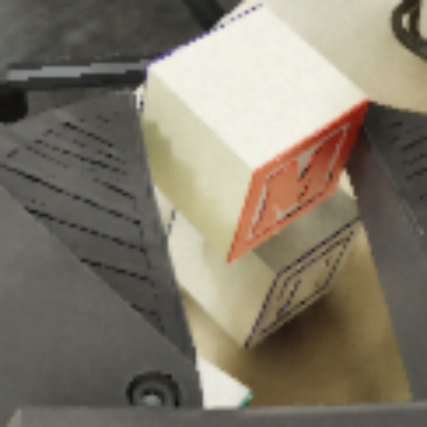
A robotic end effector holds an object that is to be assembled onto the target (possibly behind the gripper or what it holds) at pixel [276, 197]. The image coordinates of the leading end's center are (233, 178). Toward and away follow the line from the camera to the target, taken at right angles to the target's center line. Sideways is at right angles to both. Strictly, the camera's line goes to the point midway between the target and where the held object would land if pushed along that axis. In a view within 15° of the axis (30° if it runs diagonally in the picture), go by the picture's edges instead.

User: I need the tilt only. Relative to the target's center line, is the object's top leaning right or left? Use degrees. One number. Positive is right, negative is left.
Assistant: -2

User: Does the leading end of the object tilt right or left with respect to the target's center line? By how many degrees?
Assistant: right, 2 deg

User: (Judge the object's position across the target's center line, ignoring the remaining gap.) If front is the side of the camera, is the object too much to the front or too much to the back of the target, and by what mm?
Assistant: Too much to the front, 9.3 mm.

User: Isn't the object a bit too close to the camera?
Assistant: Yes

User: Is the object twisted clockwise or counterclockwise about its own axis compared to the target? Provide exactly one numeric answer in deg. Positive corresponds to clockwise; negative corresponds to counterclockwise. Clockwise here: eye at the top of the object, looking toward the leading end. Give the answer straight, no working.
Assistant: +2

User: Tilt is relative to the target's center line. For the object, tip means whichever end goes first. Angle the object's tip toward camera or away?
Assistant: toward

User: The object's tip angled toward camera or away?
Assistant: away

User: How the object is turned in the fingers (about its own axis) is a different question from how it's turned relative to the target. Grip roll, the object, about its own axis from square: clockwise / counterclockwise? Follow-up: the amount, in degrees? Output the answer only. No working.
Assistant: counterclockwise, 35 deg

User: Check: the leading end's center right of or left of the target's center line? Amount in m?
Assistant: left, 0.0098 m

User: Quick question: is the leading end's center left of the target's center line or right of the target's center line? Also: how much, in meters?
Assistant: left, 0.0098 m

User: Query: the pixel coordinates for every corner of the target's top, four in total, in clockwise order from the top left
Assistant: (180, 181), (274, 125), (370, 211), (278, 277)

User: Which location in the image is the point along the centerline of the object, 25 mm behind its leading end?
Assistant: (255, 96)

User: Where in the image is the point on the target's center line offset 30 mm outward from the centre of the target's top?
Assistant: (313, 99)

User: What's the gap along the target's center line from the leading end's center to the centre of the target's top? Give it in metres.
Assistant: 0.0112 m

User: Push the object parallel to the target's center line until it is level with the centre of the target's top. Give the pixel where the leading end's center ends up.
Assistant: (221, 212)

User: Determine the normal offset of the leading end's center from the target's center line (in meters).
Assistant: 0.0135 m
